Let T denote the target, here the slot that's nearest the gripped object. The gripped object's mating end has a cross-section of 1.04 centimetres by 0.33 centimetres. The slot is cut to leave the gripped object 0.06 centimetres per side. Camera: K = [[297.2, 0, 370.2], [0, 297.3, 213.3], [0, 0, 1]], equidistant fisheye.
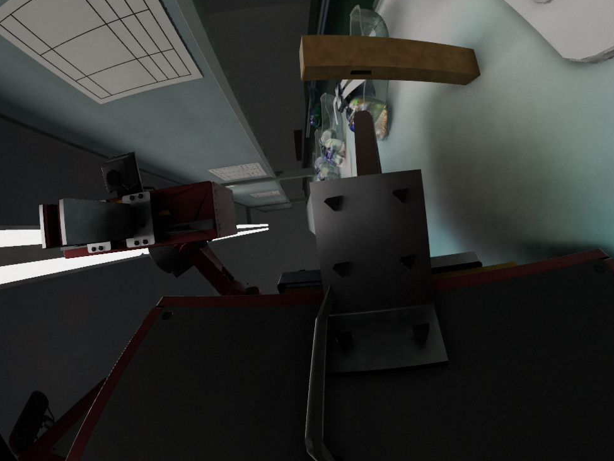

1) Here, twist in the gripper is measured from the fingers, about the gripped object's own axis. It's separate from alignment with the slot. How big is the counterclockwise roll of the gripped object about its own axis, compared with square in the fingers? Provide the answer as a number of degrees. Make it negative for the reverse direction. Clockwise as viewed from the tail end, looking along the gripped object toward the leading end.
12
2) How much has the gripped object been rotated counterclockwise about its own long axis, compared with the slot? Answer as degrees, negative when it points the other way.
31
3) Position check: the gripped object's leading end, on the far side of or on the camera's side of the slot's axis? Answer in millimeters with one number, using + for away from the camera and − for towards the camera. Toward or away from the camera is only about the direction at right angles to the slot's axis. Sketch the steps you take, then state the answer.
Leading end at x=362, y=110, slot at x=362, y=72
Gap along the axis ≈ 17.5 mm
Pushed straight in, it lands at x=358, y=80
Its miss has a component of 7.0 px away from the camera
Scale that way ≈ 0.84 px/mm
Offset = 7.0 / 0.84 = 8.3 mm
So: 8.3
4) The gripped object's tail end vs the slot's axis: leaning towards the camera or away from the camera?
Away
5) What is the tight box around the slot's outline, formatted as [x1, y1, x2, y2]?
[349, 70, 374, 74]
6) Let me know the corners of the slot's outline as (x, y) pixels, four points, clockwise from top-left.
x=351, y=70, x=374, y=70, x=371, y=74, x=349, y=74
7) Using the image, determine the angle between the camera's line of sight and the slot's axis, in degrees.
63 deg
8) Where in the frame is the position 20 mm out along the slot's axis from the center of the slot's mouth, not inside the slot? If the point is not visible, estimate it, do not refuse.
x=367, y=109
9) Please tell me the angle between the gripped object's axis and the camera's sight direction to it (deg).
87 deg
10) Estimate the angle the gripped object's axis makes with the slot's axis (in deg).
17 deg
